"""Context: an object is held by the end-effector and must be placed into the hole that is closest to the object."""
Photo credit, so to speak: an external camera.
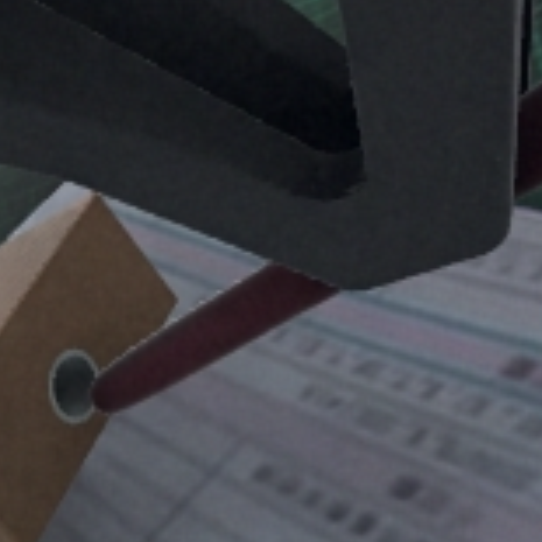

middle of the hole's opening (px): (75, 386)
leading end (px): (100, 397)
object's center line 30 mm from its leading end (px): (243, 312)
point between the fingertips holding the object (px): (437, 223)
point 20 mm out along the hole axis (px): (179, 350)
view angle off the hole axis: 47°
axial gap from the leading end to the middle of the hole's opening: 4.3 mm
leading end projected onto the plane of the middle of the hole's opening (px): (80, 404)

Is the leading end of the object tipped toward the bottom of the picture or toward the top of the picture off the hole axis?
down

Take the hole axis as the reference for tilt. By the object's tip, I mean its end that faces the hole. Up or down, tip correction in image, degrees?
Up 9°

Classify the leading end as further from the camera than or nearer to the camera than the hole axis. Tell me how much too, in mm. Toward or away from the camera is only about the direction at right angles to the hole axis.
0.0 mm

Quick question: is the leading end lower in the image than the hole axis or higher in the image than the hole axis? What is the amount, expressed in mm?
lower, 2.9 mm

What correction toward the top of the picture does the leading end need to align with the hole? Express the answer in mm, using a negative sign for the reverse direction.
2.9

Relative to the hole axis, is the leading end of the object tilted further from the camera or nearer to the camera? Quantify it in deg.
further, 8°

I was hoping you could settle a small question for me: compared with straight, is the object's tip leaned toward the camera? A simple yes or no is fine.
No
